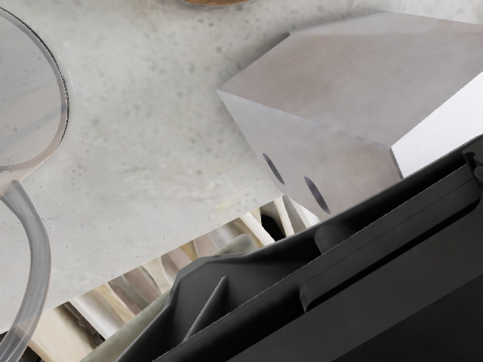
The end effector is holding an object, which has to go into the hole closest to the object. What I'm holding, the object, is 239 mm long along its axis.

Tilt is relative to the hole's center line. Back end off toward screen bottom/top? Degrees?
Toward screen top, 2°
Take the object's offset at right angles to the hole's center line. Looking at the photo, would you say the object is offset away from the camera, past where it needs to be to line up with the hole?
No
